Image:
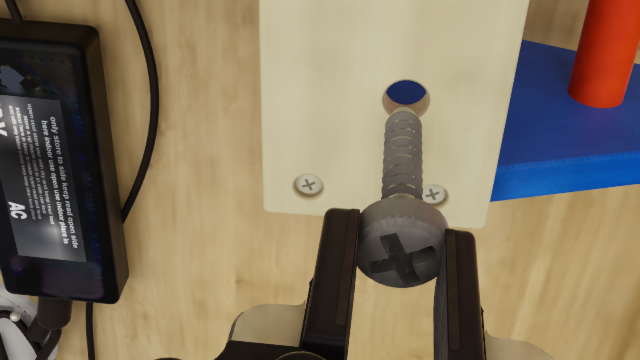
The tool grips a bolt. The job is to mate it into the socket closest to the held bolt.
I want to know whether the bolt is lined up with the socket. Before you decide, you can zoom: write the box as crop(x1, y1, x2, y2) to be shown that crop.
crop(260, 0, 490, 230)
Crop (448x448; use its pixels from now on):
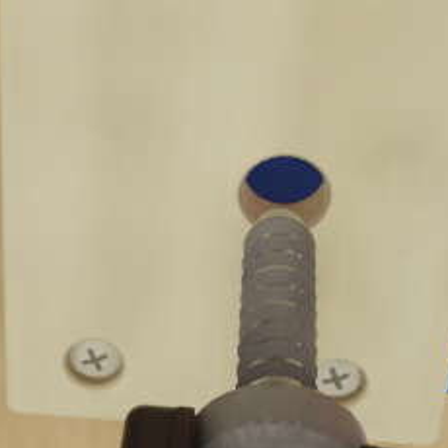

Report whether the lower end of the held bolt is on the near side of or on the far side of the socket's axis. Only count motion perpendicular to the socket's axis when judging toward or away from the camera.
near side

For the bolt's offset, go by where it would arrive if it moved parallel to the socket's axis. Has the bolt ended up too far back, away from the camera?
No

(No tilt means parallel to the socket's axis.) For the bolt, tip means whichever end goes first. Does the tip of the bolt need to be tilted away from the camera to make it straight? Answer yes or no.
yes

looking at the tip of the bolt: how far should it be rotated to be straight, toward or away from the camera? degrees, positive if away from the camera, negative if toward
+4°

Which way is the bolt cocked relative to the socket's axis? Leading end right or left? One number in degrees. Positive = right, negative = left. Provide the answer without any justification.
0

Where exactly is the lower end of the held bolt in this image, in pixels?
x=279, y=226

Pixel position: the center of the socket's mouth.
x=284, y=196

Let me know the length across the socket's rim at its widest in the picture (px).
87 px

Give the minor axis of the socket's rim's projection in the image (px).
75 px

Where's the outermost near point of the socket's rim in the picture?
x=284, y=157

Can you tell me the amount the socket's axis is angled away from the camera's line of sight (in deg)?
29°

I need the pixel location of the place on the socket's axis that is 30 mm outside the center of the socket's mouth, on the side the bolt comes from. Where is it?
x=283, y=314

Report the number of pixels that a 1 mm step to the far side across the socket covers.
6.2

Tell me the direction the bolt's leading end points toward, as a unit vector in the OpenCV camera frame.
[0.09, -0.64, 0.77]

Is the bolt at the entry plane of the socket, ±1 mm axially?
no

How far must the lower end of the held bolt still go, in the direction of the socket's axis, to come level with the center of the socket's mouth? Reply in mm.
21 mm

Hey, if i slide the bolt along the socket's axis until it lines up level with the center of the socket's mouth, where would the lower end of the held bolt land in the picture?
x=280, y=151
